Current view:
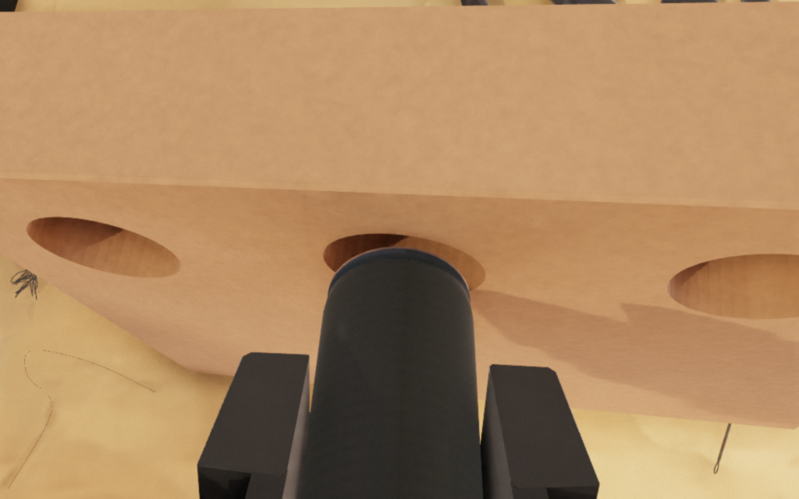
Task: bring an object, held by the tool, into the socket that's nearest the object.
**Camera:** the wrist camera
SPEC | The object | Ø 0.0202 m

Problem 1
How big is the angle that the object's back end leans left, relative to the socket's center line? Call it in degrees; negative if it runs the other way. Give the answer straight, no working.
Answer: -4

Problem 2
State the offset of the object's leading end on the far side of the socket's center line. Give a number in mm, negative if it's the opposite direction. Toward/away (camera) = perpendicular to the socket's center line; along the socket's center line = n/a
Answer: -1.9

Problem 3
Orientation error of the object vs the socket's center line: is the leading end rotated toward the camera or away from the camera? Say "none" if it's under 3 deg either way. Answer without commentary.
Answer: away

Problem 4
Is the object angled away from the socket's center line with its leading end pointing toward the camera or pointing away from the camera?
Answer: away

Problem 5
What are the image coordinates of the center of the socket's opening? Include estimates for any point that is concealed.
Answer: [403, 267]

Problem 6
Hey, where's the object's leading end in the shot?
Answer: [398, 296]

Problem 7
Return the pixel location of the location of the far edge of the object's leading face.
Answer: [394, 341]

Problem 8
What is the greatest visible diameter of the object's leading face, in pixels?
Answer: 142

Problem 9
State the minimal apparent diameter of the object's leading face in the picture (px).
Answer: 95

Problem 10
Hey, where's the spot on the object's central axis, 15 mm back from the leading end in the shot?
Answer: [395, 386]

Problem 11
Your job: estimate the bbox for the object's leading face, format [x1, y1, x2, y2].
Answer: [328, 246, 469, 341]

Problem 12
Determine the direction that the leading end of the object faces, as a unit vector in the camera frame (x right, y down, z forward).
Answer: [0.03, -0.70, 0.72]

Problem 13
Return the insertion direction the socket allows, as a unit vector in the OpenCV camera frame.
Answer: [0.13, -0.91, 0.38]

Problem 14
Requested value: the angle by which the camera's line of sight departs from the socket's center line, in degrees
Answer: 69

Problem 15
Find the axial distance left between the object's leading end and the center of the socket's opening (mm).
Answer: 5.1

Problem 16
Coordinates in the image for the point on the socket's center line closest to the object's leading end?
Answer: [399, 301]

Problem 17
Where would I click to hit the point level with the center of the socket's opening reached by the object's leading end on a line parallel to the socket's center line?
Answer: [403, 262]

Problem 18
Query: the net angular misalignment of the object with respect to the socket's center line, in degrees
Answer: 24
